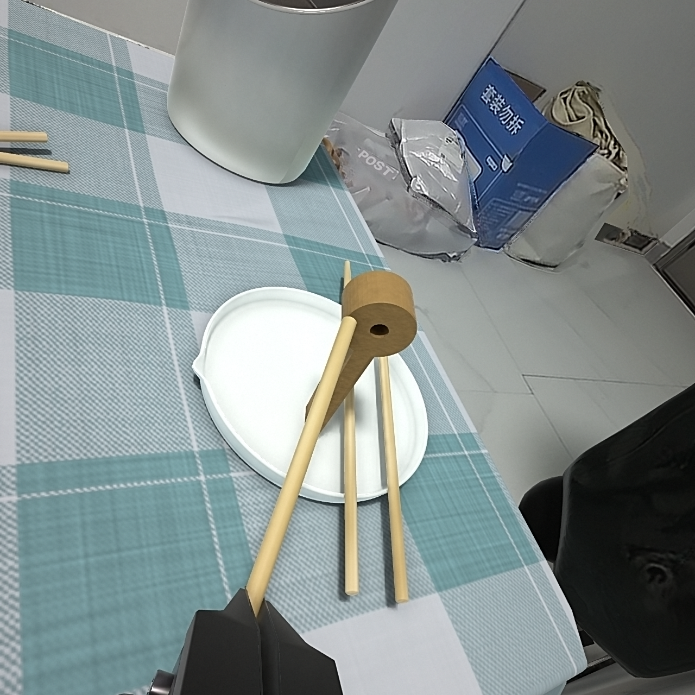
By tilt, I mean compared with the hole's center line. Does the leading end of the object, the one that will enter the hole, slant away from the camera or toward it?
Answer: toward

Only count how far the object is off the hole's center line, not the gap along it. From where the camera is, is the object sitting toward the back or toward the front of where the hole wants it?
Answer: front

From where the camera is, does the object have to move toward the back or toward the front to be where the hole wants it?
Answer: back

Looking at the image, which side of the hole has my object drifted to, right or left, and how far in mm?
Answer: Left, 10.0 mm

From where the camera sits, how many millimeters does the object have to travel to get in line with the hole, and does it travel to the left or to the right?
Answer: 10.0 mm, to the right

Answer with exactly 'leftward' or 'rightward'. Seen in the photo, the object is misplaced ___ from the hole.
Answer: leftward

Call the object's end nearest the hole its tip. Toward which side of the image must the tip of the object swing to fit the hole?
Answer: Left

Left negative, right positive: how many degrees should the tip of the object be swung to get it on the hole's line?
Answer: -16.8°
